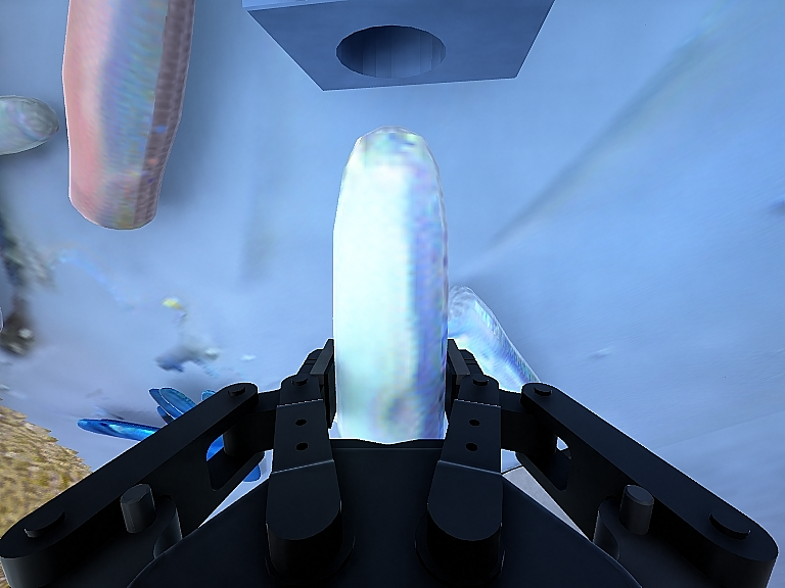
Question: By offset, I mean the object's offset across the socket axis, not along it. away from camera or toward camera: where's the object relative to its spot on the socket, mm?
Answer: toward camera, 6 mm

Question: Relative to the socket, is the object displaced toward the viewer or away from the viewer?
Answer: Toward the viewer

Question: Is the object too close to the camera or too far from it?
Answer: Too close
